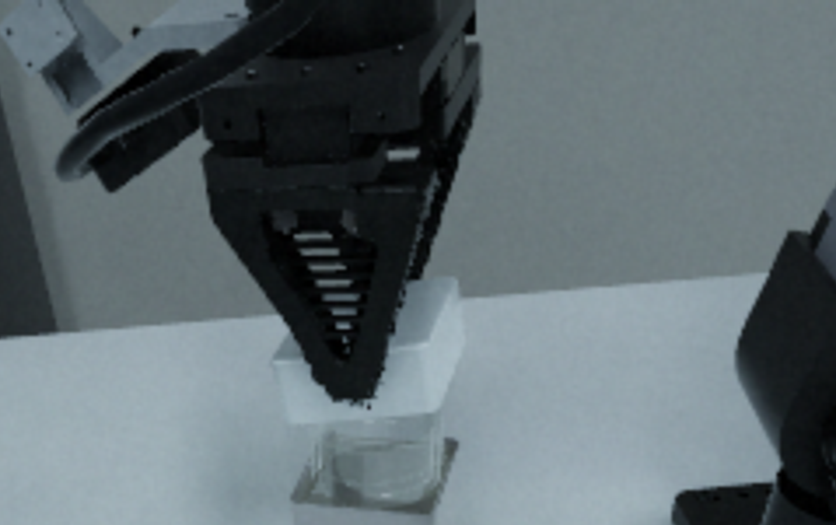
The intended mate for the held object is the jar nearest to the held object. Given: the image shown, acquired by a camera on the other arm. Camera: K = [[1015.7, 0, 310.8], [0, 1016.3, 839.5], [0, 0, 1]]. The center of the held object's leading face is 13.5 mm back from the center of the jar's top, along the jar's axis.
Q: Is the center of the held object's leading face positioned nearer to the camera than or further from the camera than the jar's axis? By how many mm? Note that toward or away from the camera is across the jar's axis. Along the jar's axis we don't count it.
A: Can't tell exactly from this view: somewhere between 3.0 mm nearer and 9.0 mm further. A closer look or another angle would help.

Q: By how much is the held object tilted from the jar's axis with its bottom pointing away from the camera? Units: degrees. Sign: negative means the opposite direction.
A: -3

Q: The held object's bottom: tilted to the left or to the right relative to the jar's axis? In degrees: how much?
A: 9° right

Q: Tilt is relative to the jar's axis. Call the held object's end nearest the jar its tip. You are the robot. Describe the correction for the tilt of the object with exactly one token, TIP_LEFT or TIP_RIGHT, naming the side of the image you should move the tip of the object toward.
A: TIP_LEFT

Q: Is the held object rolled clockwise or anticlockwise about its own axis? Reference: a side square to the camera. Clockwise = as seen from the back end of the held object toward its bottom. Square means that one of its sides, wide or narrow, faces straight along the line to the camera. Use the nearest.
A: clockwise
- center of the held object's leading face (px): (376, 382)
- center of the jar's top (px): (375, 420)
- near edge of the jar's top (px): (376, 455)
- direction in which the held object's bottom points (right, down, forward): [0.22, 0.67, 0.71]
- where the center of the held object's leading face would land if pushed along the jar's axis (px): (377, 416)
